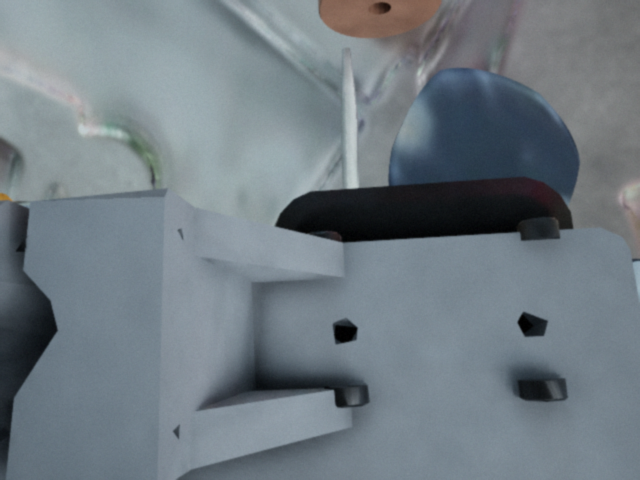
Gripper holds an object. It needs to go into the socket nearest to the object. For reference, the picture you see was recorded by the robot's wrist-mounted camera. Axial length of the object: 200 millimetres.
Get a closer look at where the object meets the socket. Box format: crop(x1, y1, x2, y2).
crop(270, 0, 440, 170)
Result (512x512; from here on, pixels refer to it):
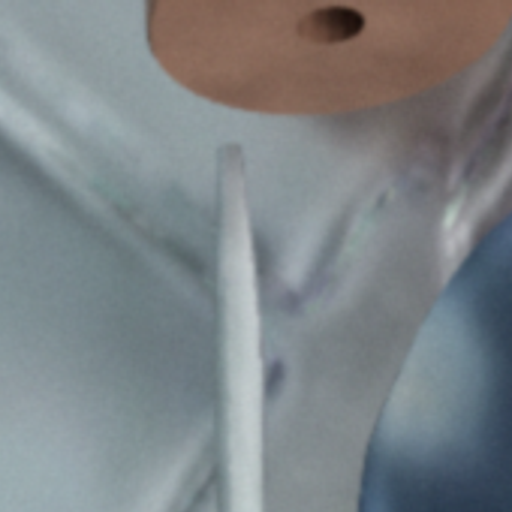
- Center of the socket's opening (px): [330, 25]
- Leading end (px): [229, 147]
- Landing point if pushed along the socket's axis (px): [225, 73]
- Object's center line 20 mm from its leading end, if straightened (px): [237, 314]
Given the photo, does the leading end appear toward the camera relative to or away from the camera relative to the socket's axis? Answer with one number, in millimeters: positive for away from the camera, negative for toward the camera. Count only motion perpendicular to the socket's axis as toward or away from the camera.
7.8
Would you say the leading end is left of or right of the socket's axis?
Left
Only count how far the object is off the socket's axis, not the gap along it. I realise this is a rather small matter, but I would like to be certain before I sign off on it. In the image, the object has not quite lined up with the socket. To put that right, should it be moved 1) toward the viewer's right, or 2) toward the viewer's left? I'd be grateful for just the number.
1
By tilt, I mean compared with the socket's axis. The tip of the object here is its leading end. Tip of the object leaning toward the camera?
Yes
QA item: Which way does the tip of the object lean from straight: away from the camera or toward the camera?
The tip leans 4.2° toward the camera.
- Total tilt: 4.3°
